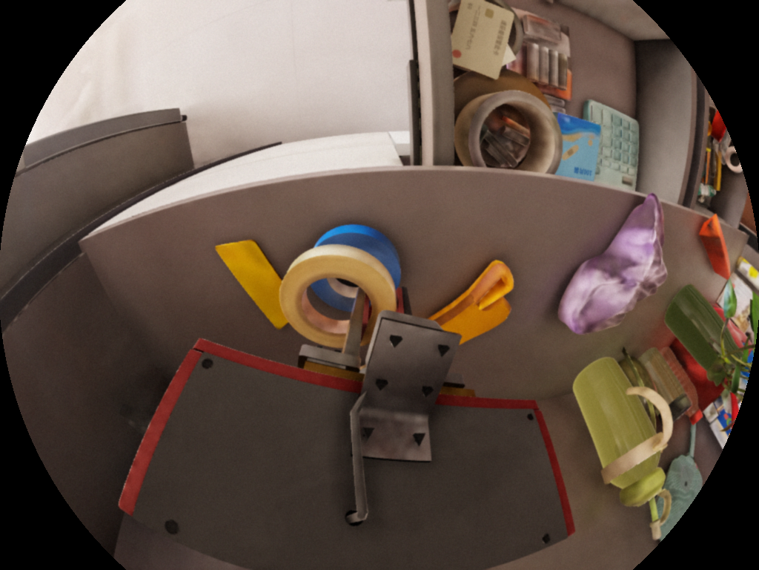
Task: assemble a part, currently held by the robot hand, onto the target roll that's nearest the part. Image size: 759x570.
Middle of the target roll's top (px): (353, 276)
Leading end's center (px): (339, 295)
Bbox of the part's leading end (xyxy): [285, 243, 395, 335]
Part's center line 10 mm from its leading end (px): (336, 304)
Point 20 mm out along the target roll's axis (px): (350, 292)
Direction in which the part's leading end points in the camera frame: [0.02, -0.57, 0.82]
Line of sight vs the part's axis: 38°
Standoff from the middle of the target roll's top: 30.3 mm
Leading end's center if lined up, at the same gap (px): (348, 301)
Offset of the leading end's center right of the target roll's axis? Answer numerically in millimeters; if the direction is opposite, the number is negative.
-6.9
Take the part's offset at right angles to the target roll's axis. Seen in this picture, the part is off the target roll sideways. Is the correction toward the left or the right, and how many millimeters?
Toward the right, 6.9 mm
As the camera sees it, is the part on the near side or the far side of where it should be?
the near side
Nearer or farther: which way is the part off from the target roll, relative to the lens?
Nearer
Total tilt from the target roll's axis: 1°
